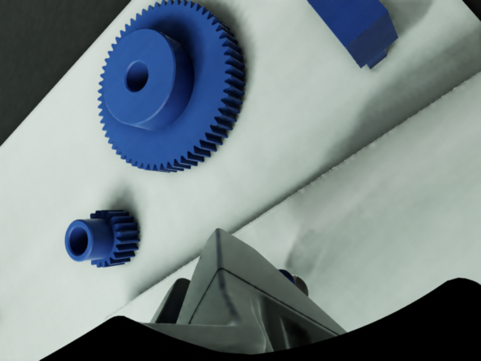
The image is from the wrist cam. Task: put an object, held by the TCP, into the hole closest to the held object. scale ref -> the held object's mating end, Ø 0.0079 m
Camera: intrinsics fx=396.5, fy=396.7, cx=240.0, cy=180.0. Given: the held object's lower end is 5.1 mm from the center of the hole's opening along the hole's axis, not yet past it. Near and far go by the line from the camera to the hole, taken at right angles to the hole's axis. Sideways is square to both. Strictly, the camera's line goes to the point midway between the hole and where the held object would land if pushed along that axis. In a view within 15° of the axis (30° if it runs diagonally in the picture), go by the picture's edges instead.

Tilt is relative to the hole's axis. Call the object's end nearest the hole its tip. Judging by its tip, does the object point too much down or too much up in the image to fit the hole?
down

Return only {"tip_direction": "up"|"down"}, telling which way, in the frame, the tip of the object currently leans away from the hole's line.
{"tip_direction": "down"}

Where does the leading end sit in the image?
(282, 284)

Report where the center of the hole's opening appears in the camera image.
(292, 291)

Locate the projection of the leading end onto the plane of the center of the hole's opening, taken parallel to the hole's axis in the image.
(289, 281)
